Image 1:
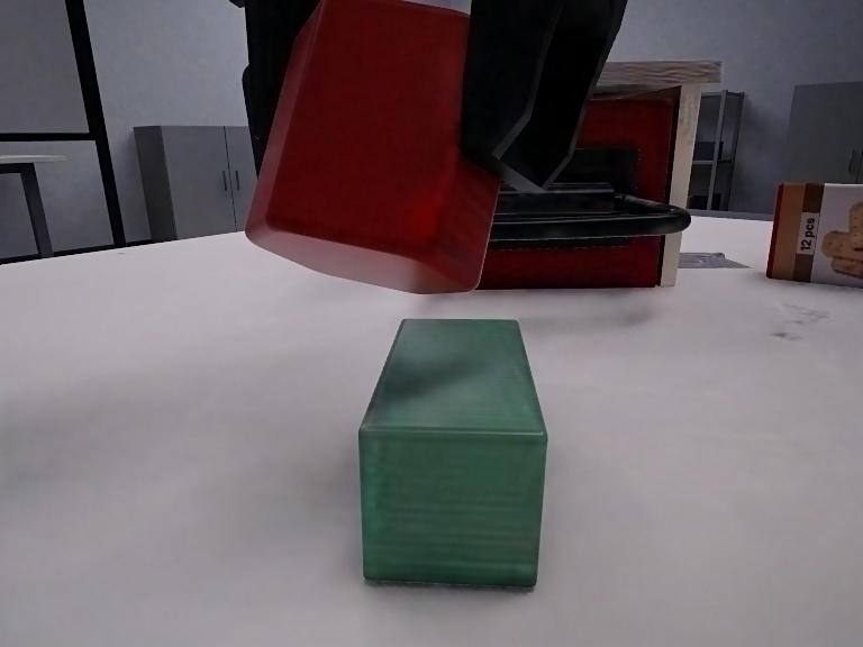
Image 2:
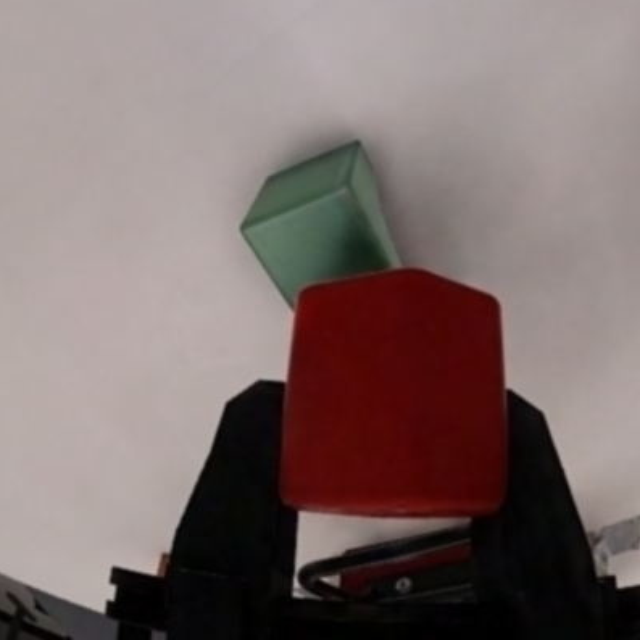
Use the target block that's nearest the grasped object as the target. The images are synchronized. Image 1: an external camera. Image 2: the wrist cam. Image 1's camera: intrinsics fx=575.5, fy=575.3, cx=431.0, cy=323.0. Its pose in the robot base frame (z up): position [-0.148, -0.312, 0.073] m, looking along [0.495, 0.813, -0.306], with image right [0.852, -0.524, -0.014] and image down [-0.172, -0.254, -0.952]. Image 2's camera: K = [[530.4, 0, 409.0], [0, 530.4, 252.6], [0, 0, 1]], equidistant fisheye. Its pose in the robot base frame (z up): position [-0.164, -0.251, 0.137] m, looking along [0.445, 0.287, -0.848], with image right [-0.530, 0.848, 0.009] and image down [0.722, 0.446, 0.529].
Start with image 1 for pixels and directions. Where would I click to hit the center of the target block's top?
(456, 360)
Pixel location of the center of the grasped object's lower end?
(360, 267)
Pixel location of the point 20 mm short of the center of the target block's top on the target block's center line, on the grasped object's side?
(456, 264)
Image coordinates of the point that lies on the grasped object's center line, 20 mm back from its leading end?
(384, 165)
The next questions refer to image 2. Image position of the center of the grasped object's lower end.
(397, 313)
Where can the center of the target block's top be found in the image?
(346, 303)
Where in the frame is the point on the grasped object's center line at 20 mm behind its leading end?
(394, 406)
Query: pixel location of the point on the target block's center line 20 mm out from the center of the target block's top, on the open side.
(338, 356)
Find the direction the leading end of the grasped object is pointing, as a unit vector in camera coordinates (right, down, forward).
[0.02, -0.86, 0.51]
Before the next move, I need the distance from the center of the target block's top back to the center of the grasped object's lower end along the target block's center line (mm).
21.0
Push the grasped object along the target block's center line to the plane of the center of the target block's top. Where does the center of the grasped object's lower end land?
(398, 258)
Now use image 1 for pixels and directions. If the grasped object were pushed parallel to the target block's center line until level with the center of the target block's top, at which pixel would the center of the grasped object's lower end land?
(365, 373)
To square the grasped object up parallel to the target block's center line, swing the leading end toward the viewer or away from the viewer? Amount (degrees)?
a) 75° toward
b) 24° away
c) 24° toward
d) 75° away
b
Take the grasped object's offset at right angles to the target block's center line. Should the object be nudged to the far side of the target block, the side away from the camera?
Yes
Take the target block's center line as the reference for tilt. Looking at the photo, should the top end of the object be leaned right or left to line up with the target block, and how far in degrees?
Left, 14°
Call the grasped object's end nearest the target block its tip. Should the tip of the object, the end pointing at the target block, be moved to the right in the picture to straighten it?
Yes
